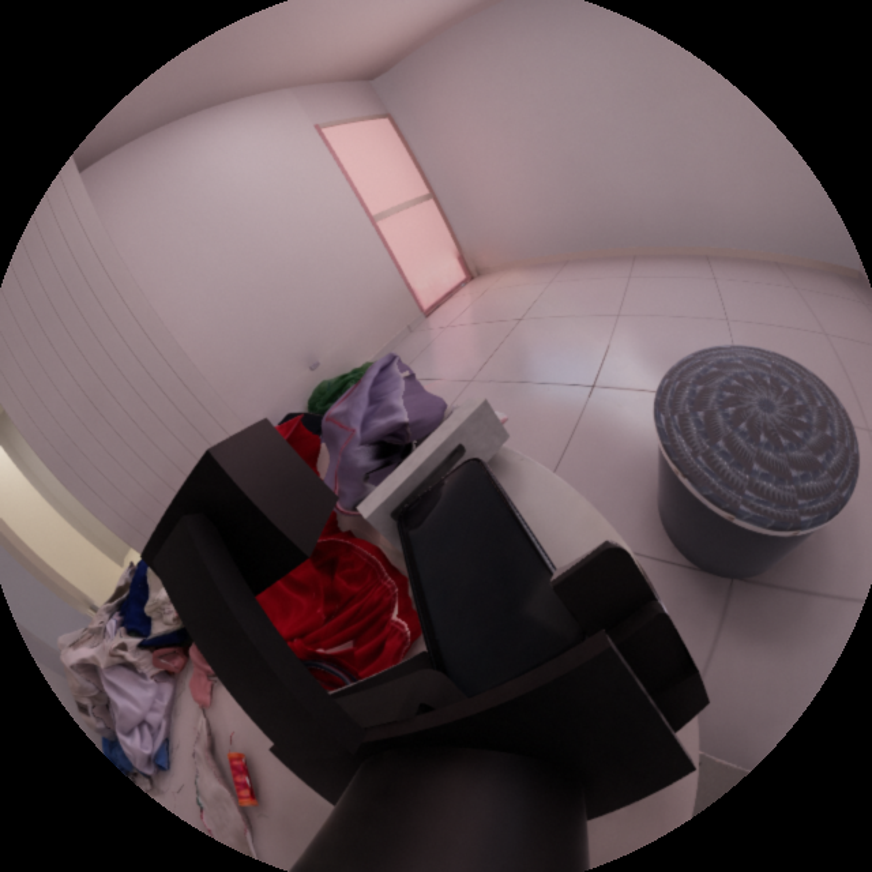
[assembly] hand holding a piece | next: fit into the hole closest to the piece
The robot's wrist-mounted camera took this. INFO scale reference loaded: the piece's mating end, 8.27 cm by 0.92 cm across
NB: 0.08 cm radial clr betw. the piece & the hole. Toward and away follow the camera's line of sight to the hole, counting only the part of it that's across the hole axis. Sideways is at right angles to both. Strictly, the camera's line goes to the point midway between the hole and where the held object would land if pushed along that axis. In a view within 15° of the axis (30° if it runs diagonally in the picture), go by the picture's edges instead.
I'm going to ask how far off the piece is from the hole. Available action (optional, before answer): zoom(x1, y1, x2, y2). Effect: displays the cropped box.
zoom(270, 390, 690, 810)
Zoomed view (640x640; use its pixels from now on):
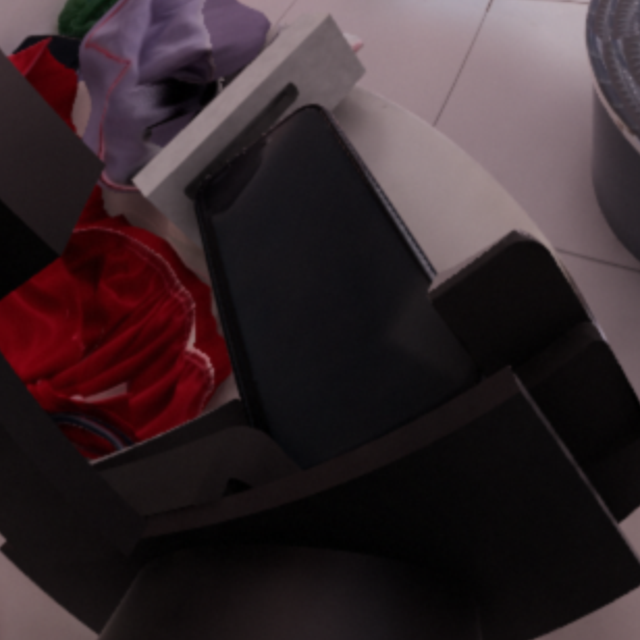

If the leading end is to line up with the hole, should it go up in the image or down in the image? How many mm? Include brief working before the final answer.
Leading end at (254, 146), hole at (244, 141)
Gap along the axis ≈ 13.2 mm
Pushed straight in, it lands at (243, 141)
Its miss has a component of 0.5 px down in the image
Scale that way ≈ 1.88 px/mm
Offset = 0.5 / 1.88 = 0.3 mm
=> up, 0.3 mm

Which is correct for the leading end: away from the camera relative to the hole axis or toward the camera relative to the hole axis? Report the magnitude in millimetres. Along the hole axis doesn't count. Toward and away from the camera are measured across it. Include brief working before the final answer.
Leading end at (254, 146), hole at (244, 141)
Gap along the axis ≈ 13.2 mm
Pushed straight in, it lands at (243, 141)
Its miss has a component of 0.8 px toward the camera
Scale that way ≈ 1.64 px/mm
Offset = 0.8 / 1.64 = 0.5 mm
=> toward, 0.5 mm

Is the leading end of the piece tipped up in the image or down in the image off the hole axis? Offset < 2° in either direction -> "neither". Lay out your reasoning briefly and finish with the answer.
Leading end at (254, 146)
50 mm back along its center line: (282, 215)
If it were straight, that would be at (310, 173)
The difference has a component of 50.8 px down in the image
At about 2.35 px/mm, that's 50.8 / 2.35 = 21.6 mm
Its rear end leans asin(21.6 / 50) = 26° that way, so its leading end points up in the image
=> up

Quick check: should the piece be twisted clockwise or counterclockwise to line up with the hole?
clockwise

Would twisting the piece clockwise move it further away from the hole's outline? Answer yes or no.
No

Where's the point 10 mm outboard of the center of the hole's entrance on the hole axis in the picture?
(252, 145)

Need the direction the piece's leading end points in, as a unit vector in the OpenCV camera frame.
[-0.24, -0.47, 0.85]

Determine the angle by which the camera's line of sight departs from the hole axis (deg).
30°

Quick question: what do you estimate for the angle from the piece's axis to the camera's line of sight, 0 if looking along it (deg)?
40°
